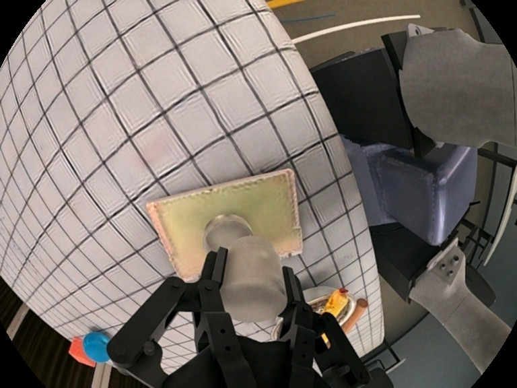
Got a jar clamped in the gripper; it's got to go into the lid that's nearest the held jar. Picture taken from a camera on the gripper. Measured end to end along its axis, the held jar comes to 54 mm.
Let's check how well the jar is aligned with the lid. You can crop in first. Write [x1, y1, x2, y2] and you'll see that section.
[160, 190, 310, 340]
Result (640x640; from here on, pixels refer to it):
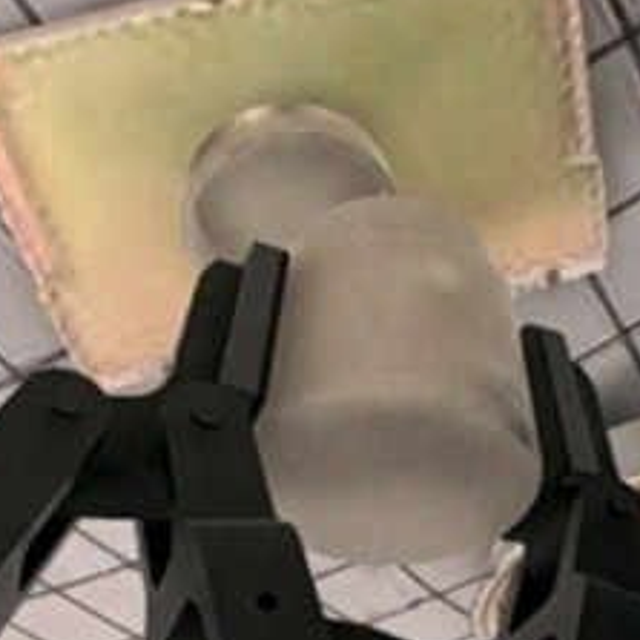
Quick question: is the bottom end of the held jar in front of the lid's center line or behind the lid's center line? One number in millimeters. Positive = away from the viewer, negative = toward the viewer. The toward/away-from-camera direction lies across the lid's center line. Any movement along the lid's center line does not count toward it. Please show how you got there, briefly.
Leading end at [388, 279], lid at [291, 227]
Gap along the axis ≈ 14.8 mm
Pushed straight in, it lands at [377, 237]
Its miss has a component of 26.3 px away from the viewer
Scale that way ≈ 3.75 px/mm
Offset = 26.3 / 3.75 = 7.0 mm
So: +7.0
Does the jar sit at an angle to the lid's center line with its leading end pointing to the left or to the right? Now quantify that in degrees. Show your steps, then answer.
Leading end at [388, 279]
50 mm back along its center line: [389, 477]
If it were straight, that would be at [444, 470]
The difference has a component of 54.9 px to the left
At about 6.39 px/mm, that's 54.9 / 6.39 = 8.6 mm
Its rear end leans asin(8.6 / 50) = 10° that way, so its leading end points to the right
So: 10° right
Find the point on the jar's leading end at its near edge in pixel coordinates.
[374, 196]
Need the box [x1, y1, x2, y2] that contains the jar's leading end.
[286, 195, 491, 351]
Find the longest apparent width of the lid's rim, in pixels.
200
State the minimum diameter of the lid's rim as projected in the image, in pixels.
162
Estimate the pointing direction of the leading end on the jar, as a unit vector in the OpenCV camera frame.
[-0.03, -0.38, 0.93]
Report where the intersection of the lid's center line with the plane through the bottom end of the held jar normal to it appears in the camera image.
[297, 270]
